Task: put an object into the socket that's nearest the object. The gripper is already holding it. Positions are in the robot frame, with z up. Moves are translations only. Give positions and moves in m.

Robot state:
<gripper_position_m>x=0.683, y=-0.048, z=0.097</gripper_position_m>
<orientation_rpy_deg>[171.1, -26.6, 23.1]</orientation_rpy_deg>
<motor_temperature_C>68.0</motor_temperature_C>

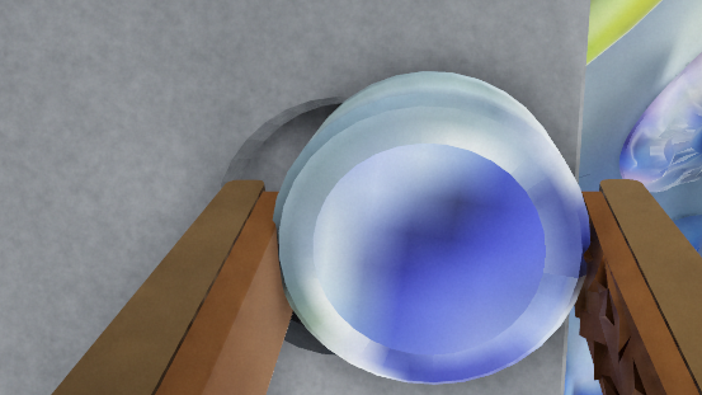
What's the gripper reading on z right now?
0.097
